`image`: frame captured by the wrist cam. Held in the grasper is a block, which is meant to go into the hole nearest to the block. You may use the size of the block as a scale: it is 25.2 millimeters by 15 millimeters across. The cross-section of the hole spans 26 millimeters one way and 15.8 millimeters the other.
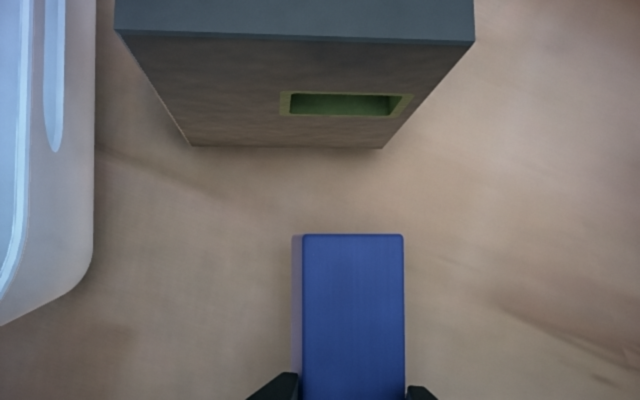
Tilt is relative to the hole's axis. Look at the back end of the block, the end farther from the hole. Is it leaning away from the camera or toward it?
Away
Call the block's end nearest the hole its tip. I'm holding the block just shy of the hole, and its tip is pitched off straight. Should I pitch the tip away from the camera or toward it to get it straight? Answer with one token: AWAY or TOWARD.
AWAY
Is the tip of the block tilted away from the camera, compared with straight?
No
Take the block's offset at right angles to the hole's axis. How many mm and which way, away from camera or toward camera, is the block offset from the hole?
7 mm away from the camera.
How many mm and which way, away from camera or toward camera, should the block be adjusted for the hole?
7 mm toward the camera.
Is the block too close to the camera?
No.
